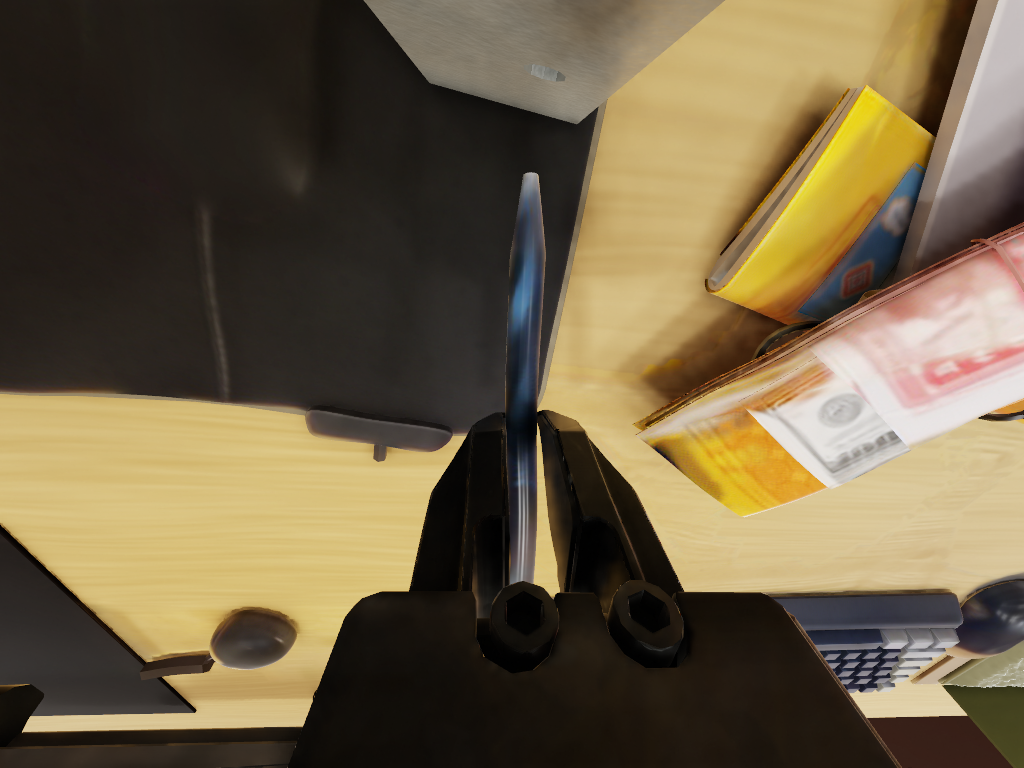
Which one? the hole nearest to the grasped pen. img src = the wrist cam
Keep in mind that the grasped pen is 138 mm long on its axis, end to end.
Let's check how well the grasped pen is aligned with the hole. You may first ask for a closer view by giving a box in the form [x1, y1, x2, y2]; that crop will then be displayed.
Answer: [350, 0, 720, 370]
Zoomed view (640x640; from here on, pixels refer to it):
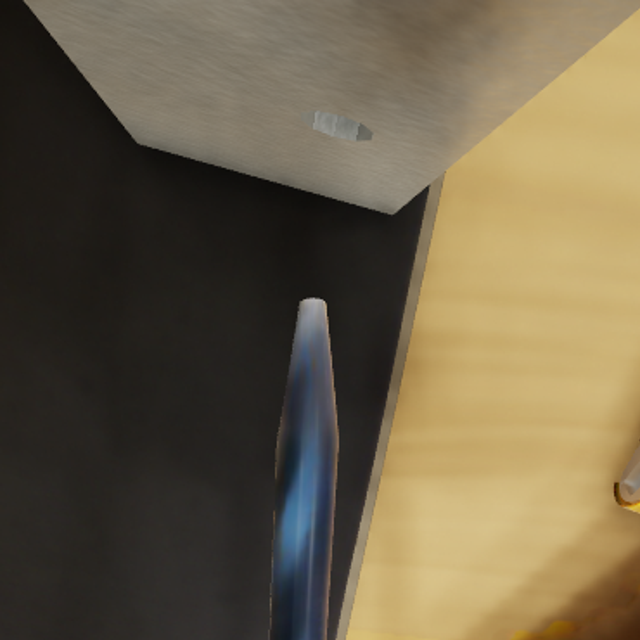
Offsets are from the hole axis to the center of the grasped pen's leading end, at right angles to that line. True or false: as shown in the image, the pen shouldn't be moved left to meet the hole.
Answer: False
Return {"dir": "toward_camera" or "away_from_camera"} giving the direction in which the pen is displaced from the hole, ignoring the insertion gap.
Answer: {"dir": "toward_camera"}
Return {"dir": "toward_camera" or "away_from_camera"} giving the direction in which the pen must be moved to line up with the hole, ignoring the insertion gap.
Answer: {"dir": "away_from_camera"}
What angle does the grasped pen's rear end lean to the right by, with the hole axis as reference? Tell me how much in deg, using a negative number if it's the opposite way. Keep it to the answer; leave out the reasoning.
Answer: 12
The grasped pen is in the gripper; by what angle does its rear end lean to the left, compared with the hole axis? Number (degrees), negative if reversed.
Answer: -12
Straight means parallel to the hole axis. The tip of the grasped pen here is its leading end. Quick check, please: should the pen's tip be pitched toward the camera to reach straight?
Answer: Yes
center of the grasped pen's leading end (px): [312, 302]
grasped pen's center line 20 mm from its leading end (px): [309, 443]
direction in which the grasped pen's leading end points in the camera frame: [0.01, -0.97, -0.23]
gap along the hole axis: 21 mm
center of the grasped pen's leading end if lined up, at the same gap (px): [301, 301]
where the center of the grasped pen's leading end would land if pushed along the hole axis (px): [351, 117]
